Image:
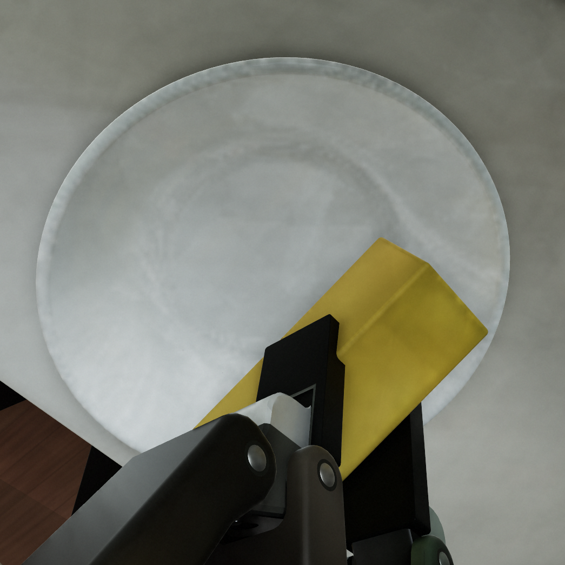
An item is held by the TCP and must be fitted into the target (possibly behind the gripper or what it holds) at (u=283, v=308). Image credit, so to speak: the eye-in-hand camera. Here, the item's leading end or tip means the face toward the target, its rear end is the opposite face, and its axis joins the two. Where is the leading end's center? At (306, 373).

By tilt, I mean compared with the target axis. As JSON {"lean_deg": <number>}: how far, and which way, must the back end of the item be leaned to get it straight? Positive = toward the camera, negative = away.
{"lean_deg": -5.5}
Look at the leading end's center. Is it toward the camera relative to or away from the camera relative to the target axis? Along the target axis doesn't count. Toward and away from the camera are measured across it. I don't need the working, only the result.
away
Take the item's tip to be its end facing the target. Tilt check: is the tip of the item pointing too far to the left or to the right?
left
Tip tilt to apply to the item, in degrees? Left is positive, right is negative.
-14.0°
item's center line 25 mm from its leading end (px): (340, 420)
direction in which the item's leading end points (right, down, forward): [-0.31, -0.33, 0.89]
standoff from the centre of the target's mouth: 13 mm
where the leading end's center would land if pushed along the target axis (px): (301, 348)
